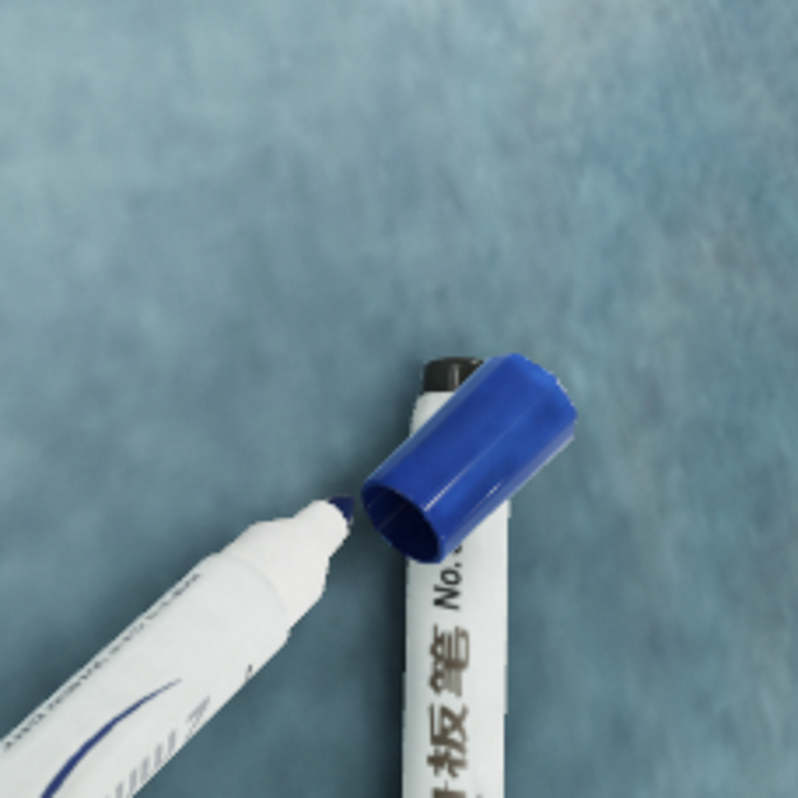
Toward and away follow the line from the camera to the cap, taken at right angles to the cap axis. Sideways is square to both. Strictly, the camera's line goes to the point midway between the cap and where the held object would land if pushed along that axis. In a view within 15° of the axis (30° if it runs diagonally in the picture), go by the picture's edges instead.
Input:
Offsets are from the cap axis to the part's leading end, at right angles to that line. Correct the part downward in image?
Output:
Yes
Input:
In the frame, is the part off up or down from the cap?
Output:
up
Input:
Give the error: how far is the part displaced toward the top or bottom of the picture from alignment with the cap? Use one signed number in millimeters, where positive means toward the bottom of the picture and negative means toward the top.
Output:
-7.0 mm
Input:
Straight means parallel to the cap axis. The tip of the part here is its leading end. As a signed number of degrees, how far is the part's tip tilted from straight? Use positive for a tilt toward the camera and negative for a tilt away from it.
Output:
-16°
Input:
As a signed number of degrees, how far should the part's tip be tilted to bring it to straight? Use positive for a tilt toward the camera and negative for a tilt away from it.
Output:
+16°
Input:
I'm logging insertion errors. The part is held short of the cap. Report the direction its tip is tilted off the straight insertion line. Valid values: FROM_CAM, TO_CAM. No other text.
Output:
FROM_CAM
